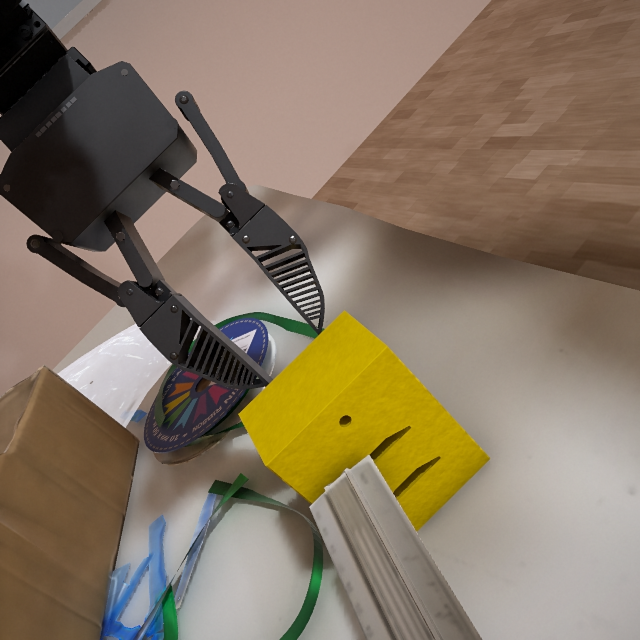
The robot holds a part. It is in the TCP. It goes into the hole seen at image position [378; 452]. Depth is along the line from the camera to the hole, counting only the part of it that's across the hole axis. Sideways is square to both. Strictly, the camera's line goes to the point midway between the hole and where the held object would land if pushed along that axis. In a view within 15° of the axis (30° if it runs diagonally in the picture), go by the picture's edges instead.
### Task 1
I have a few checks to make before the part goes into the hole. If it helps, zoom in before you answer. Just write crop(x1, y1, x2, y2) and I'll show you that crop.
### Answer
crop(130, 270, 500, 640)
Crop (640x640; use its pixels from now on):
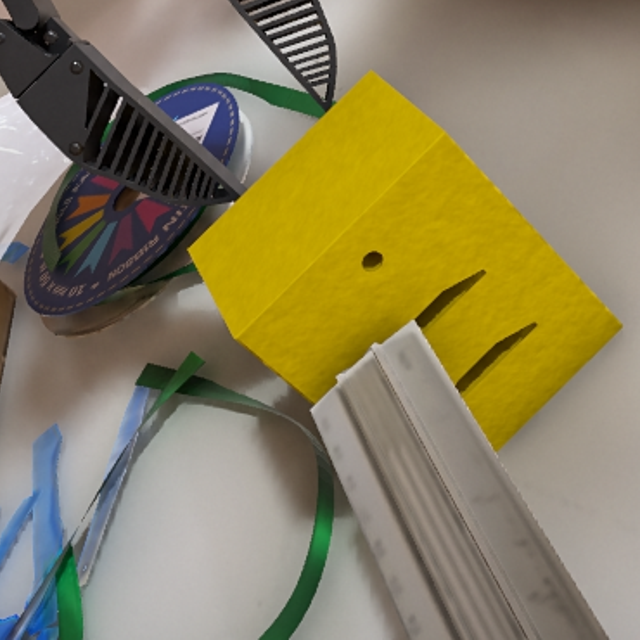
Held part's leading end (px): (359, 363)
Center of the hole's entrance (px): (429, 316)
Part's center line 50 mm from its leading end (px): (438, 516)
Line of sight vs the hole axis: 38°
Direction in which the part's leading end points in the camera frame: [-0.28, -0.39, 0.88]
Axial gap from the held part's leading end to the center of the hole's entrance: 5.5 mm
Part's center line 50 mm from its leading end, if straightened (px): (451, 497)
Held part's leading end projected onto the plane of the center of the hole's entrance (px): (351, 351)
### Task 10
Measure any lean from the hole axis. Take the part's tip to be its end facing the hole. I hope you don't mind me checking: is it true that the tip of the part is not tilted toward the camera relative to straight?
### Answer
No
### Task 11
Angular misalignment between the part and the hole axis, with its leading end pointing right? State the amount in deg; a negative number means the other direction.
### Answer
5
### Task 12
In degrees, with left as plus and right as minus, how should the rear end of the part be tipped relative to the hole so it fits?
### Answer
-5°
